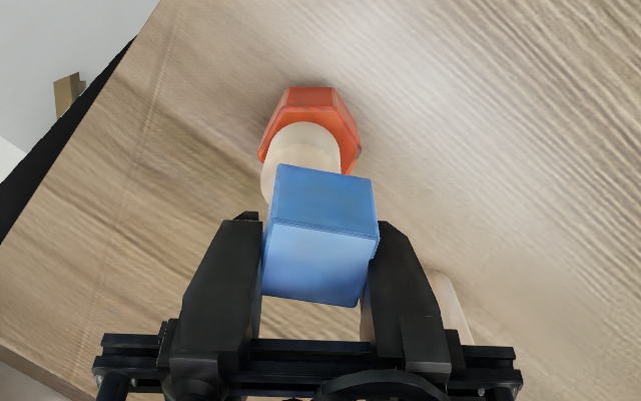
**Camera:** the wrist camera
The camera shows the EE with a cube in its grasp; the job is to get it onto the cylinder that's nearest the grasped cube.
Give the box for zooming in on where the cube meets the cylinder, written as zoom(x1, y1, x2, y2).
zoom(180, 100, 420, 340)
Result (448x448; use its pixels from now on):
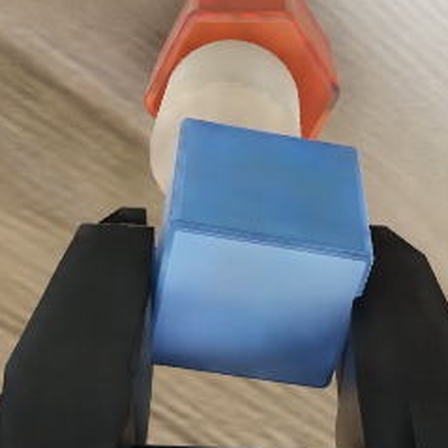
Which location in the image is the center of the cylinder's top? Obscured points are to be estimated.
(225, 155)
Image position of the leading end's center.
(254, 198)
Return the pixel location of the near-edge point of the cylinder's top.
(229, 82)
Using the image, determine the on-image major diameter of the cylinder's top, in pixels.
152
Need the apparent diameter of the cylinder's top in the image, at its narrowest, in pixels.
142
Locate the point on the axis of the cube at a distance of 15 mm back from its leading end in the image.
(254, 254)
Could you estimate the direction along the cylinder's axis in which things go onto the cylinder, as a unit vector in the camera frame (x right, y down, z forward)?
[0.00, -0.39, 0.92]
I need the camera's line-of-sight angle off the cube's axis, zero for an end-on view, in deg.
36.0
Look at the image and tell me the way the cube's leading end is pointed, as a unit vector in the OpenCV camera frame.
[0.00, -0.58, 0.81]
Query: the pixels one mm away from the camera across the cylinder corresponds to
4.9
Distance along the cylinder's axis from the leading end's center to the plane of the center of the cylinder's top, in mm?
21.2 mm
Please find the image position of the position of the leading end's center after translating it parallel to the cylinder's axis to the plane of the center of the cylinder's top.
(255, 153)
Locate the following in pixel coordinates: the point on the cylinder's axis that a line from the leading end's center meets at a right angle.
(221, 201)
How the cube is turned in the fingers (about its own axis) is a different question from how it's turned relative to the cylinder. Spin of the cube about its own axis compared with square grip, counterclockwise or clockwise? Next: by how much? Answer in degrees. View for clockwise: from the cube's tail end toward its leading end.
8.8° clockwise
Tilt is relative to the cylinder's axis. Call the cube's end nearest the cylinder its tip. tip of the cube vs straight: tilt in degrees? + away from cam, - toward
-12.4°
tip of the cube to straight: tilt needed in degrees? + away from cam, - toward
+12.4°
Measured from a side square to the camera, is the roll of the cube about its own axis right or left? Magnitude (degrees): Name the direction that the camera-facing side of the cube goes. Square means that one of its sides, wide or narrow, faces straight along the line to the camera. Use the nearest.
11.2° right
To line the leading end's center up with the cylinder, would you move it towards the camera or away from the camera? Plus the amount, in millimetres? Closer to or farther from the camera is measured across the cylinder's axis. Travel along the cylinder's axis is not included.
0.9 mm away
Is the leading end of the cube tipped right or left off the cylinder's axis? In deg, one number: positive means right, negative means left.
-0.9
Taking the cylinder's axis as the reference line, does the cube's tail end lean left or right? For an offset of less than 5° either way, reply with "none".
none
